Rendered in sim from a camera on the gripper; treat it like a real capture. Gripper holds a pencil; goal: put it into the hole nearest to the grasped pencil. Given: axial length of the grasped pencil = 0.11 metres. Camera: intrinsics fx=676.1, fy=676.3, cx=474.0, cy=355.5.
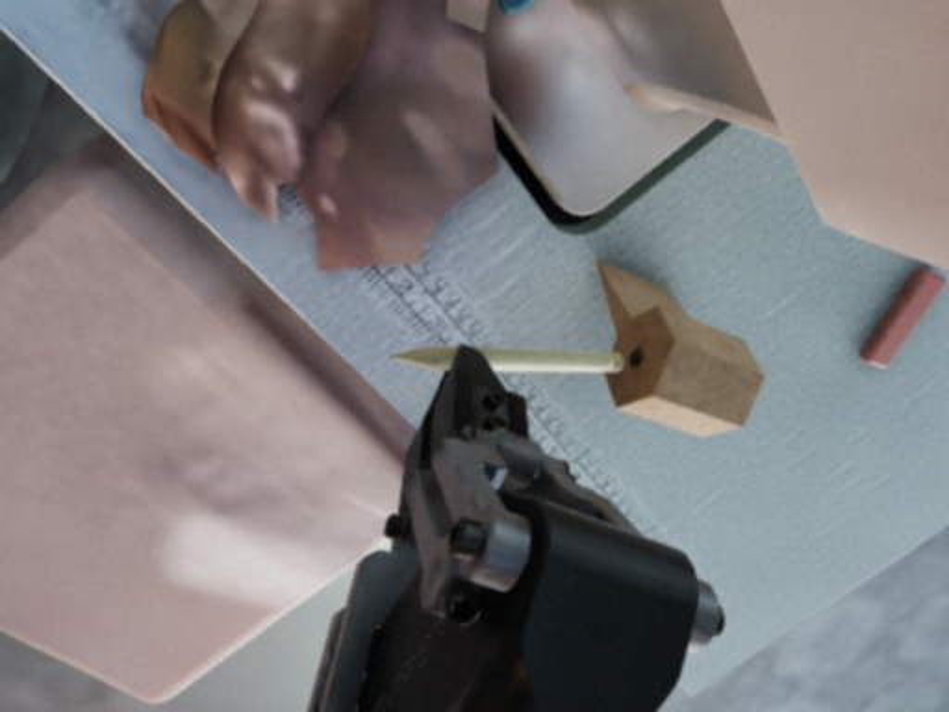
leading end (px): (616, 362)
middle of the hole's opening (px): (636, 357)
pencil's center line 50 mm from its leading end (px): (532, 360)
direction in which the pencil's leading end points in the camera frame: [0.72, 0.02, 0.70]
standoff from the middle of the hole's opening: 8.1 mm
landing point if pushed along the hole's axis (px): (632, 368)

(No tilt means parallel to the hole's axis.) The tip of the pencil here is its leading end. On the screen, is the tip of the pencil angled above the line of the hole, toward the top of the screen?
Yes

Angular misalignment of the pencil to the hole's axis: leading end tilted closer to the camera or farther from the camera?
farther

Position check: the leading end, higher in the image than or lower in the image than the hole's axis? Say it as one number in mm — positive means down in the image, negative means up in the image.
4.7
